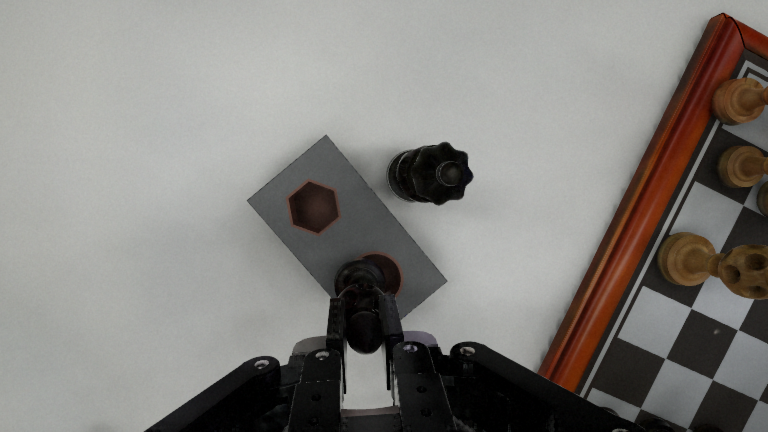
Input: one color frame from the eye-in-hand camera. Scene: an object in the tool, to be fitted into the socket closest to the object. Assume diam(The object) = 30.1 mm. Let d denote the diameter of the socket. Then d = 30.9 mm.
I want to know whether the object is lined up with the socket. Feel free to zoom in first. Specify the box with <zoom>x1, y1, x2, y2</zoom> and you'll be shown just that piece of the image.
<zoom>260, 200, 410, 350</zoom>
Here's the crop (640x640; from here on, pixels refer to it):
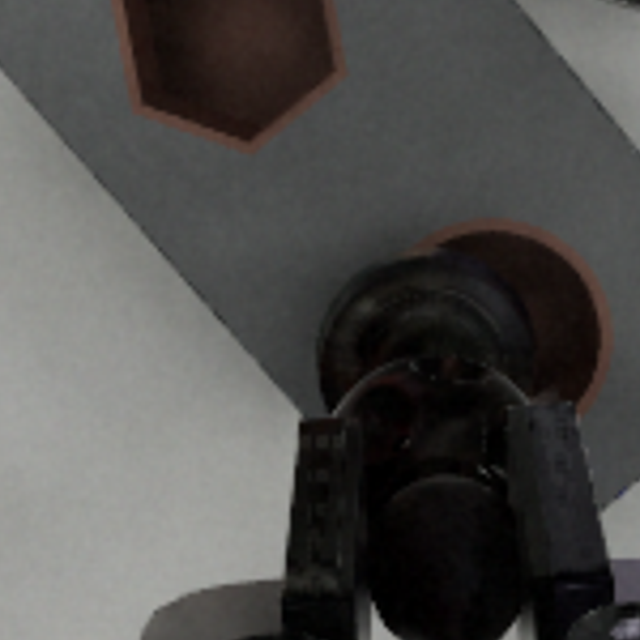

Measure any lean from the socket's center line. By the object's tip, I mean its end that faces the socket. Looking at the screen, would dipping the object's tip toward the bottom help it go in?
Yes

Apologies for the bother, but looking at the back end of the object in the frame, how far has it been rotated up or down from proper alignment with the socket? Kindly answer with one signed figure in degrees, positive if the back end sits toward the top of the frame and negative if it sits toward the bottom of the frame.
-3°

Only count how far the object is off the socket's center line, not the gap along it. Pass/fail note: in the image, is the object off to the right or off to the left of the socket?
Off to the left

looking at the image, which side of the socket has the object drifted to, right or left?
left

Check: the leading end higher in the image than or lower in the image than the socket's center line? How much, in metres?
Lower, 0.0006 m

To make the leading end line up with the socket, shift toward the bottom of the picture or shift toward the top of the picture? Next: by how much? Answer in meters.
Up, 0.0006 m

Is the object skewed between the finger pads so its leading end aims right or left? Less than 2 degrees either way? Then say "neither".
neither

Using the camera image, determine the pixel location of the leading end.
(426, 352)

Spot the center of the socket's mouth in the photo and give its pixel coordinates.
(490, 339)

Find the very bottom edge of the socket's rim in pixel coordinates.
(490, 447)

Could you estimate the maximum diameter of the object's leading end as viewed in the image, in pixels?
220 px

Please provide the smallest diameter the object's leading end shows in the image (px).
211 px

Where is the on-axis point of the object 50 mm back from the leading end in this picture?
(431, 488)

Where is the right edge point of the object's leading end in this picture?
(536, 351)

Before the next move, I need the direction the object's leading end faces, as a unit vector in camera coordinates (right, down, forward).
[-0.07, -0.14, 0.99]

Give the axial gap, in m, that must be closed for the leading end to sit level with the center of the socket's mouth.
Unclear from nearly end-on: about 0.0000 to 0.0200 m. A side view would settle it.

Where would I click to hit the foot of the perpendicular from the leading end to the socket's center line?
(491, 347)

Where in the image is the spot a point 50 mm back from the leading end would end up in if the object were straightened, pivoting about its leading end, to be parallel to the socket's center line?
(428, 465)

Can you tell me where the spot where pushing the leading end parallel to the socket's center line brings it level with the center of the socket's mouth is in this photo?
(426, 345)
